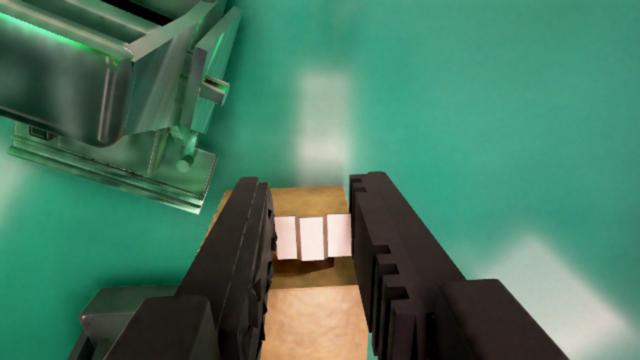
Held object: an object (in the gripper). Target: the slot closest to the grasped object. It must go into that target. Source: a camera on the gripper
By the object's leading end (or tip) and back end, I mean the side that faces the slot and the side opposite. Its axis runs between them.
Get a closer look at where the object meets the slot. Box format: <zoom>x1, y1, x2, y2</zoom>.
<zoom>180, 50, 490, 360</zoom>
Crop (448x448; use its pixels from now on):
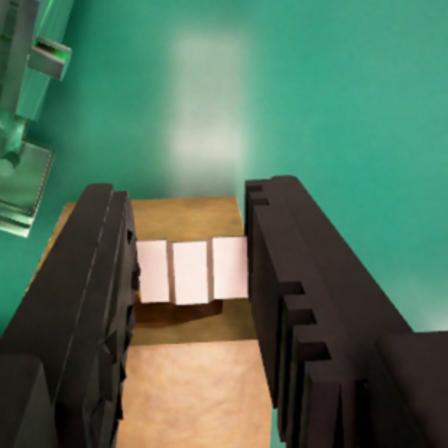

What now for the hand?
Shift the object 6.7 mm left and 3.5 mm to the far side. Then slide it straight in.
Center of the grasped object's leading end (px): (196, 297)
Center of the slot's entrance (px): (153, 309)
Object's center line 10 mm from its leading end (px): (194, 237)
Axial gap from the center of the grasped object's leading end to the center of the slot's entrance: 4.3 mm
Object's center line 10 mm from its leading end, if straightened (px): (194, 239)
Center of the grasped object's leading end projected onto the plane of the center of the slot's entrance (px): (197, 320)
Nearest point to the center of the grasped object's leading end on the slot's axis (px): (151, 286)
